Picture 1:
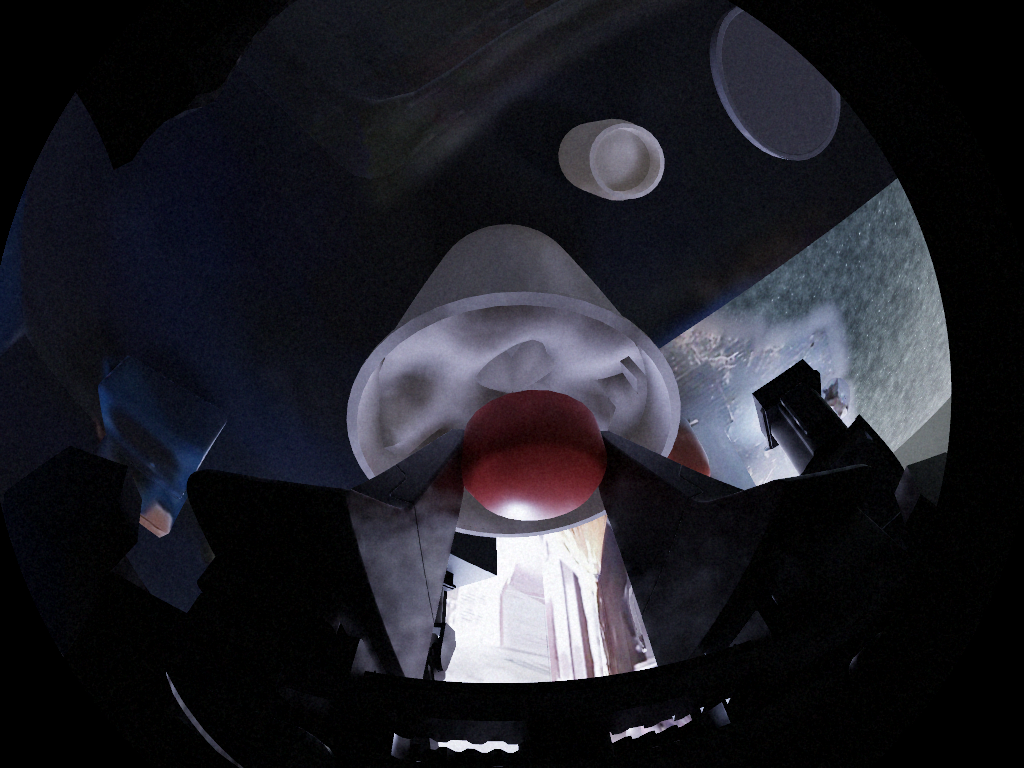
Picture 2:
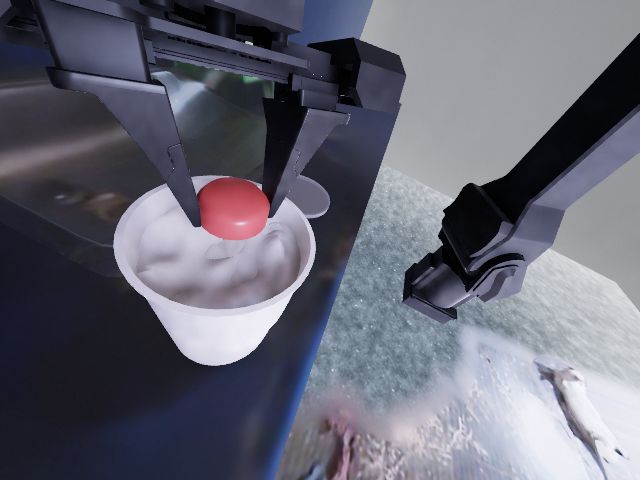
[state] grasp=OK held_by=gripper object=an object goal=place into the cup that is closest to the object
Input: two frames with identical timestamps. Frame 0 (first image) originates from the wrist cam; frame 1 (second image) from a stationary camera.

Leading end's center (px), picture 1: (531, 443)
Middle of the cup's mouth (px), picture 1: (516, 454)
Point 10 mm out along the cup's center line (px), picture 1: (517, 478)
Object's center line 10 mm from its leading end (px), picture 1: (534, 469)
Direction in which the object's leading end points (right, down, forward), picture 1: [-0.03, -0.61, 0.79]
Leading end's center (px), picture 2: (234, 215)
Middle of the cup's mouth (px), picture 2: (230, 229)
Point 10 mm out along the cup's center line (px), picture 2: (231, 218)
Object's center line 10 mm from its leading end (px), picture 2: (234, 203)
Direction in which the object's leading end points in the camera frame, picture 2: [-0.32, 0.63, 0.71]
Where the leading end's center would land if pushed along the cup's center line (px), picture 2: (233, 219)
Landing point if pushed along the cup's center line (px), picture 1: (530, 435)
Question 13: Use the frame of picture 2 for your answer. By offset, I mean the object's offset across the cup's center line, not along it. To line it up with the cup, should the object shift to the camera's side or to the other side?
the camera's side
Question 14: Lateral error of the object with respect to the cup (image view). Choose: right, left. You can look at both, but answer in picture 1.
Right
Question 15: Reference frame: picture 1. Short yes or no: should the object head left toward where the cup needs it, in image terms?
Yes
